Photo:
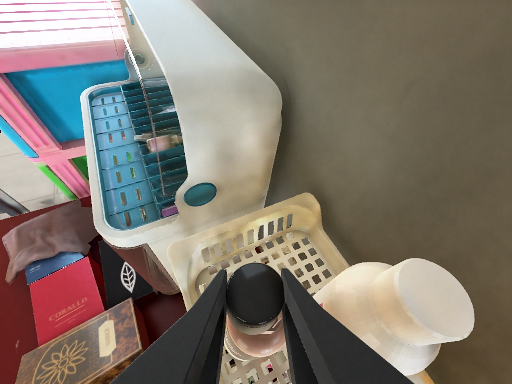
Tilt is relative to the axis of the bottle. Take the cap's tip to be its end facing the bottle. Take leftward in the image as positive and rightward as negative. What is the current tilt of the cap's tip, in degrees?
-4°
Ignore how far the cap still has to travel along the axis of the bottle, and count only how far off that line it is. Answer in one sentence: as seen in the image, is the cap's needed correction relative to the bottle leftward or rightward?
Its needed correction is rightward.
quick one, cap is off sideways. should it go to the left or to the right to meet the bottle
to the right
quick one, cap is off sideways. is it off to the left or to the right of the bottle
to the left
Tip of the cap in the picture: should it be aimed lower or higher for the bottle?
higher
